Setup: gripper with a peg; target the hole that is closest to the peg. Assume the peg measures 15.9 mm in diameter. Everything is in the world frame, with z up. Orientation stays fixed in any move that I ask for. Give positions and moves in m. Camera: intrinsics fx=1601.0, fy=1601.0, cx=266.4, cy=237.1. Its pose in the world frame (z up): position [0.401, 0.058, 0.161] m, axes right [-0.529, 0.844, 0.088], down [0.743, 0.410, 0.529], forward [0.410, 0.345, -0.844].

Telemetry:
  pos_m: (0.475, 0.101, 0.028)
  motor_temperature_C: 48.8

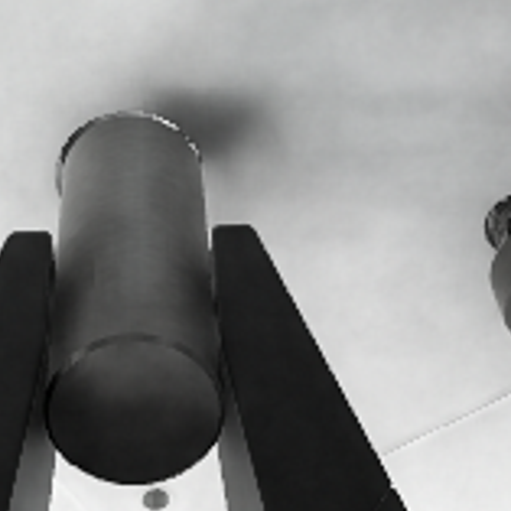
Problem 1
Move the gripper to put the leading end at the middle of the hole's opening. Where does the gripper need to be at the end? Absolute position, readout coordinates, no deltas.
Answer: (0.478, 0.102, 0.021)
